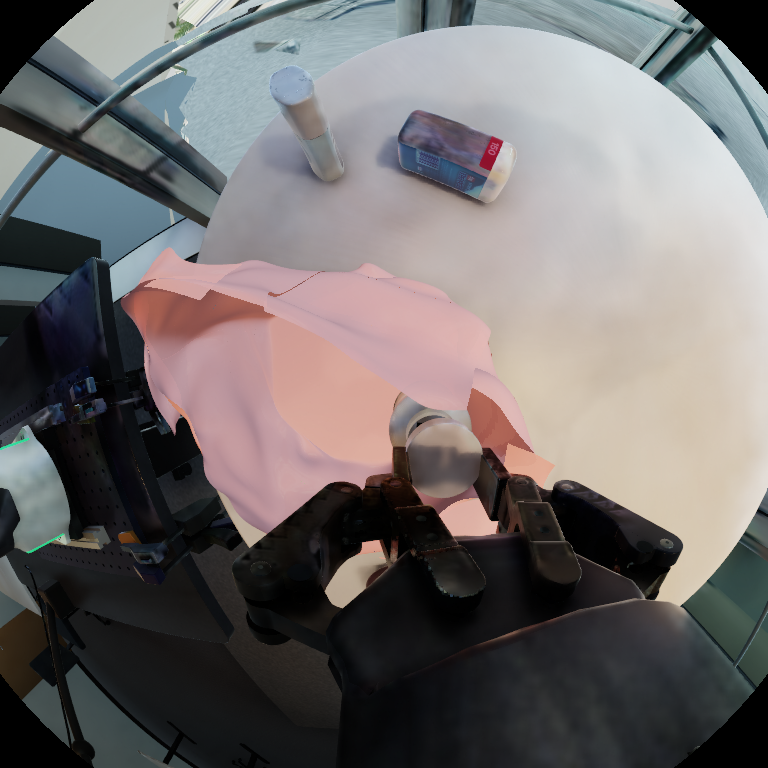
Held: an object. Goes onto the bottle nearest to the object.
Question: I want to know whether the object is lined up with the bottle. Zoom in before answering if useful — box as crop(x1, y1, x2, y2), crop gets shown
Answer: crop(360, 400, 490, 530)
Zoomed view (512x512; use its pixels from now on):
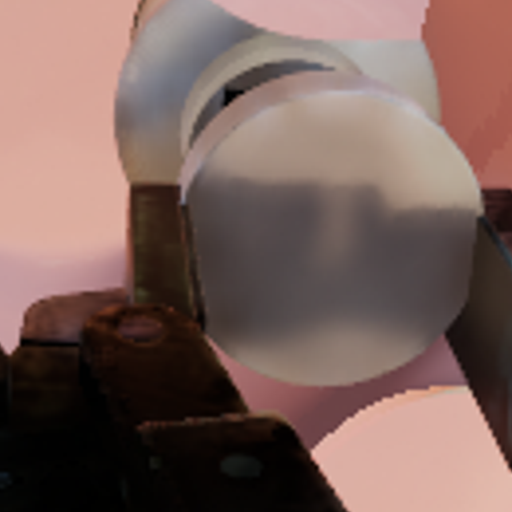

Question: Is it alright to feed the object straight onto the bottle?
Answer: Yes. It's lined up and straight, so guide it straight on.

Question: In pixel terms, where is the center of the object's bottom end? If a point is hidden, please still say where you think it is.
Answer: x=320, y=214

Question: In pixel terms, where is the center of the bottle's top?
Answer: x=289, y=160

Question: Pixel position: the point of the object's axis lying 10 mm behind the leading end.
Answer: x=330, y=239

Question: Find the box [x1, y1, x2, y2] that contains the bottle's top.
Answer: [187, 60, 391, 257]

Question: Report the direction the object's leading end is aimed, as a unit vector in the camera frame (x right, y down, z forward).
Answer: [0.05, -0.11, 0.99]

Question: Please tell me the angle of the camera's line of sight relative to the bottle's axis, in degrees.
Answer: 16°

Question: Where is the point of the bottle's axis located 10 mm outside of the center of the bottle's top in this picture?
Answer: x=295, y=179

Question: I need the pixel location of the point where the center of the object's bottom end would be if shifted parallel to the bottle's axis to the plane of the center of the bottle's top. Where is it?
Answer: x=303, y=166

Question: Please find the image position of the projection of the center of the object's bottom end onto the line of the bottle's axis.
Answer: x=304, y=208

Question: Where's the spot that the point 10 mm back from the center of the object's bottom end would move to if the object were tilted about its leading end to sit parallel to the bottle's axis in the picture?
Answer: x=329, y=239
